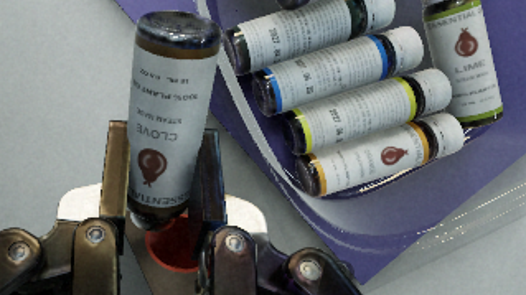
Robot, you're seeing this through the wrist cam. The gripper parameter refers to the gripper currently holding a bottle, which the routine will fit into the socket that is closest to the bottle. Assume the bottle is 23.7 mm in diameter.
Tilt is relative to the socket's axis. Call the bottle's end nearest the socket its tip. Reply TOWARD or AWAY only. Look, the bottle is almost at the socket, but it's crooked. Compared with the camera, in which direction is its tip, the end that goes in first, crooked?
TOWARD
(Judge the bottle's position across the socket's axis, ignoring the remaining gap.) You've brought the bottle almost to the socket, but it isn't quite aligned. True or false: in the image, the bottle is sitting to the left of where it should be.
True
